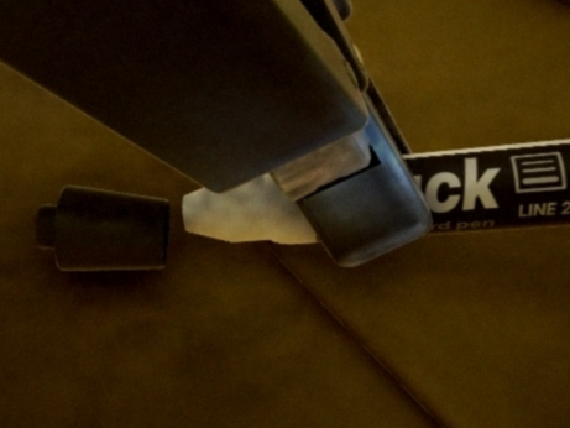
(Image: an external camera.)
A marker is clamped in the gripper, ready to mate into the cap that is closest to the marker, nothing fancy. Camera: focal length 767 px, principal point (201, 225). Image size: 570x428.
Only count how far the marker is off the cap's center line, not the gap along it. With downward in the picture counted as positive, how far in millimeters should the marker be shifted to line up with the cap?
+4.8 mm
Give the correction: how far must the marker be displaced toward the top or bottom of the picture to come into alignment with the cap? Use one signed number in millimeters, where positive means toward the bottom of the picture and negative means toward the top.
+4.8 mm
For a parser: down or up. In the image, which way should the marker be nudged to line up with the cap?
down
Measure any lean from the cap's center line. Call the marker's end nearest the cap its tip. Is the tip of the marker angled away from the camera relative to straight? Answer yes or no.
yes
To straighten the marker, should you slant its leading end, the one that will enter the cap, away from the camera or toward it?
toward
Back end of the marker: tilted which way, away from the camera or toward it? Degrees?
Toward the camera, 7°
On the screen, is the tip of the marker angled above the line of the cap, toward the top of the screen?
No
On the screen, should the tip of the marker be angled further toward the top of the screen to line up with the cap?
Yes
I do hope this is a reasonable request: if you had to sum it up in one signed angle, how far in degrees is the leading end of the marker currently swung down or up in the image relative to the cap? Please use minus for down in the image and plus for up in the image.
-8°
